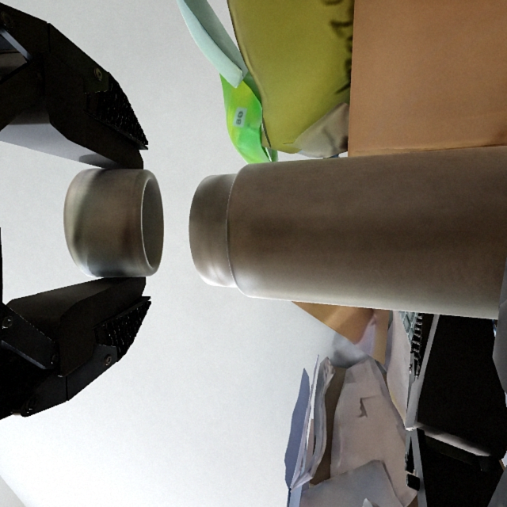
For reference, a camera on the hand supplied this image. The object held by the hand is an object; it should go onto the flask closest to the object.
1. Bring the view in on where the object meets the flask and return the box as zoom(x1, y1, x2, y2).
zoom(60, 110, 290, 340)
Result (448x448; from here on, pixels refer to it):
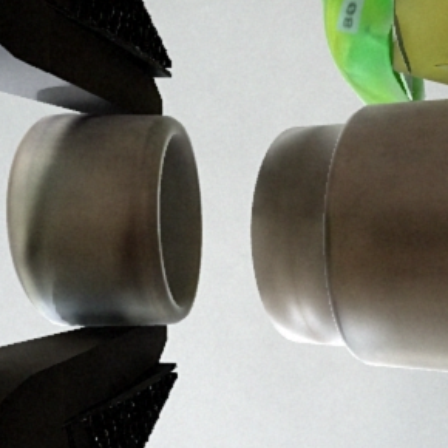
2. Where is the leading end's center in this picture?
[183, 221]
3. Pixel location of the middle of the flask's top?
[304, 236]
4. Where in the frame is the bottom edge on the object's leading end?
[185, 321]
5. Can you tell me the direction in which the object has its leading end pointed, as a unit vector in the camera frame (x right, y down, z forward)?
[0.99, -0.01, 0.12]
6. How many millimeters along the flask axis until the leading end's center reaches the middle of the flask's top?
47.2 mm
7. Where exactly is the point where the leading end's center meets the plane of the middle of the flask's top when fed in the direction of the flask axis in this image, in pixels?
[325, 220]
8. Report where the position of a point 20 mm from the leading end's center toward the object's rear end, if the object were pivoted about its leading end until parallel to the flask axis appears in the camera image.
[130, 222]
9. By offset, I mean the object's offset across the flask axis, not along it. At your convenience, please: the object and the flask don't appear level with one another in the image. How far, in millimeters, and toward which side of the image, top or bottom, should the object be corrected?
Toward the bottom, 4.1 mm
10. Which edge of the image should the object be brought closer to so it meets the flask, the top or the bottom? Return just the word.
bottom
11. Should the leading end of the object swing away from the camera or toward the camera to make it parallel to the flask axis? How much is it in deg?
Toward, 25°
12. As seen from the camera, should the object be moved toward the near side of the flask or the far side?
near
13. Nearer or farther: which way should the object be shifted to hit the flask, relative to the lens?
Nearer
